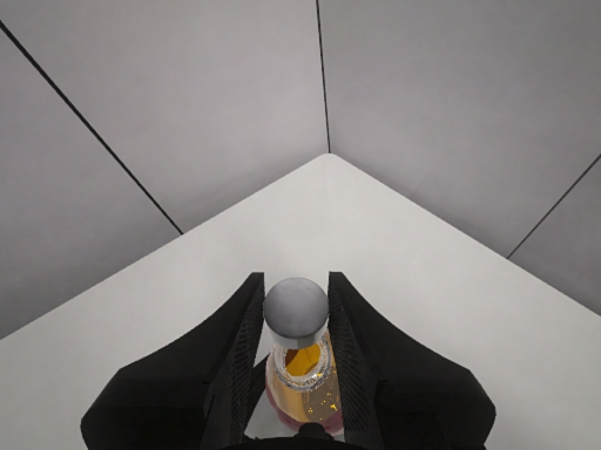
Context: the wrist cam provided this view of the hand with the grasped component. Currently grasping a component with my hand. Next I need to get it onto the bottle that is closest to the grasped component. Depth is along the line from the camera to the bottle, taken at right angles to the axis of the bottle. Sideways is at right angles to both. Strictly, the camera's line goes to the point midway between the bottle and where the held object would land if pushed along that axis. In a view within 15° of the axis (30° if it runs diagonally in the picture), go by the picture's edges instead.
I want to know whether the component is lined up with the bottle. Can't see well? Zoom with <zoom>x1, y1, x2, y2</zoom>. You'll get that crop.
<zoom>190, 240, 380, 430</zoom>
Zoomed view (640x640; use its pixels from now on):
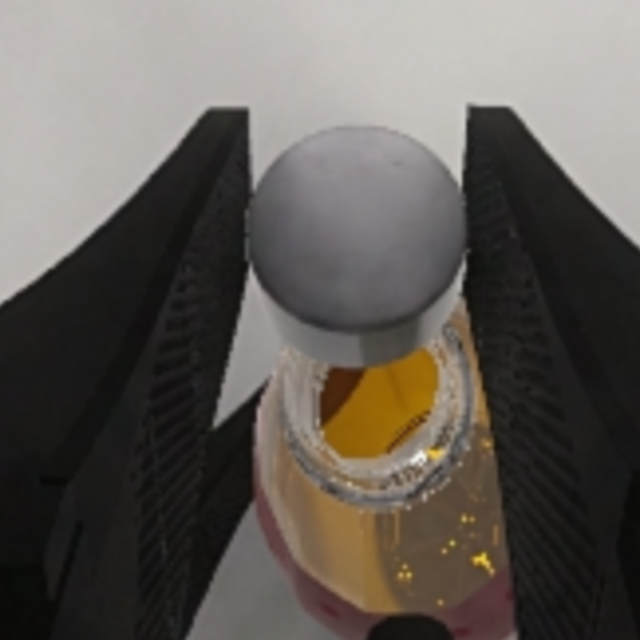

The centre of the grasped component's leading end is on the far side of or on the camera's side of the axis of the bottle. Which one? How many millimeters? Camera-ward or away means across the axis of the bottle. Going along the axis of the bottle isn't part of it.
far side, 10.3 mm

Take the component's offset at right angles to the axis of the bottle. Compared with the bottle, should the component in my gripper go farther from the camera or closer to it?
It should go closer to the camera.

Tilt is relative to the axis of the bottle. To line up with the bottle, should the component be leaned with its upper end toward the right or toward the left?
Its upper end should be leaned toward the left.

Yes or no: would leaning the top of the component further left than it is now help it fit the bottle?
yes

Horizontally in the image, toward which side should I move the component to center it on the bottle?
The left.

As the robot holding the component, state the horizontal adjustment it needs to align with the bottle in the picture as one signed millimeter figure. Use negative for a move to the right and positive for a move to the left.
+6.8 mm

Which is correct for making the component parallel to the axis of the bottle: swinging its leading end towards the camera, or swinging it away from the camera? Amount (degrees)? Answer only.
away, 1.8°

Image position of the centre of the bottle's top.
(362, 366)

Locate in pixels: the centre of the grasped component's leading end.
(358, 259)

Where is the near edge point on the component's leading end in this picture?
(414, 353)

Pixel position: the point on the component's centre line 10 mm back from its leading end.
(357, 224)

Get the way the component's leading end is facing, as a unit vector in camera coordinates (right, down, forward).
[0.01, 0.73, 0.69]

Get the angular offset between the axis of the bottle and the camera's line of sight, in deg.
16.5°

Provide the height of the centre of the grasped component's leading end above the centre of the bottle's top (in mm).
7.6 mm

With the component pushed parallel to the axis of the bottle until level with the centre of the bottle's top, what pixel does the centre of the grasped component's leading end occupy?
(367, 277)

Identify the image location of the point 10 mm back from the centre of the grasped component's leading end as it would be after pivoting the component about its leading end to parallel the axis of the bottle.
(346, 233)

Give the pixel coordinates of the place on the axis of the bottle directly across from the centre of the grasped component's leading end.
(353, 351)

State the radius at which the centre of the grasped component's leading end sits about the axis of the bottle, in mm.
12.4 mm
